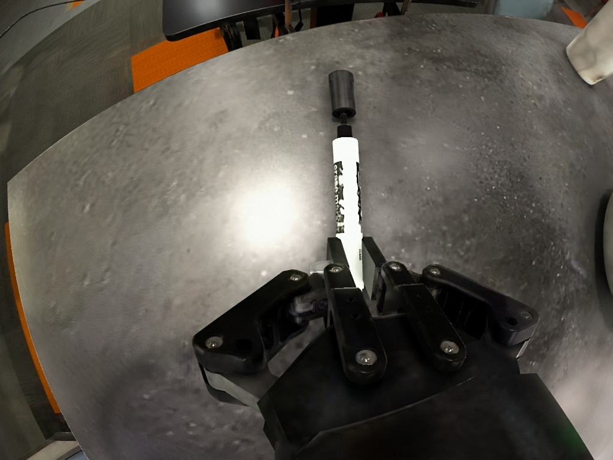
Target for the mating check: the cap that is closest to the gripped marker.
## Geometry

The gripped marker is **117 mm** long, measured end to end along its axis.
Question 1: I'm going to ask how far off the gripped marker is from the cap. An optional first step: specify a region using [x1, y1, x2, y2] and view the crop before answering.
[290, 70, 390, 170]
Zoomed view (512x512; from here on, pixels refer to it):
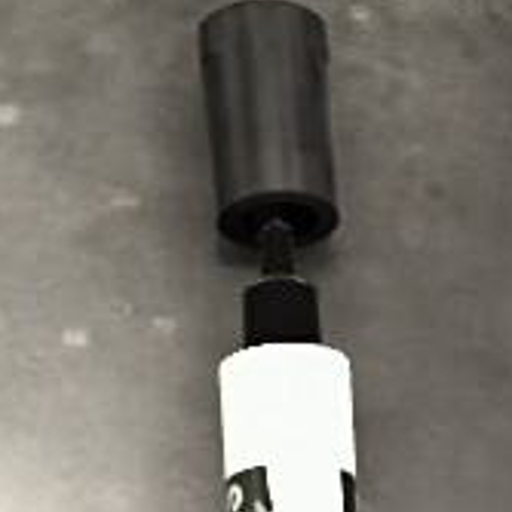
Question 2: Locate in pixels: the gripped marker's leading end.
[274, 218]
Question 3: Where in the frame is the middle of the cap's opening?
[278, 221]
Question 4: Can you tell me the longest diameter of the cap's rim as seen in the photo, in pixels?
80 px
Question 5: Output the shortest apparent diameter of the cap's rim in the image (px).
39 px
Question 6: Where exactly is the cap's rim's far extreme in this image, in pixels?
[279, 240]
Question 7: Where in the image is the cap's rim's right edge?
[318, 219]
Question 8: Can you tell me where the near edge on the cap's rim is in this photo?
[276, 201]
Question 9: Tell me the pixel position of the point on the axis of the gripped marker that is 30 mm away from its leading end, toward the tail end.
[288, 436]
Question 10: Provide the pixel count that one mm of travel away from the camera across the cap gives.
3.7
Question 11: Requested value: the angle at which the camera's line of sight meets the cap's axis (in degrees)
60 degrees
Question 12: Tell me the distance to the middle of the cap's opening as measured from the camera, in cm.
19.7 cm
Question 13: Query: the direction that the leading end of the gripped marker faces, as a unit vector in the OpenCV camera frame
[-0.02, -1.00, 0.08]
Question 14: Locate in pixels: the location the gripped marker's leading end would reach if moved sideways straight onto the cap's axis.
[279, 237]
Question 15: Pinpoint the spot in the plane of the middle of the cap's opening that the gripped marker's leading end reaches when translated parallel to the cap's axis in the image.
[273, 202]
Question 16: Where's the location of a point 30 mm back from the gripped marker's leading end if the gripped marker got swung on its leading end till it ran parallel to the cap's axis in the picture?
[291, 432]
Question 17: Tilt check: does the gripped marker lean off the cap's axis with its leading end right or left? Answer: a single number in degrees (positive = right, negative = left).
+1
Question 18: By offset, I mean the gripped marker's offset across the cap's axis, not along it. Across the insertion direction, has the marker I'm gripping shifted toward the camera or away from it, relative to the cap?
It has shifted toward the camera.
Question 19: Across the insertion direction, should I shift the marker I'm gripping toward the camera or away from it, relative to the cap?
I should shift it away from the camera.
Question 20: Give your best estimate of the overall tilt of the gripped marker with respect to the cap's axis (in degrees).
2 degrees
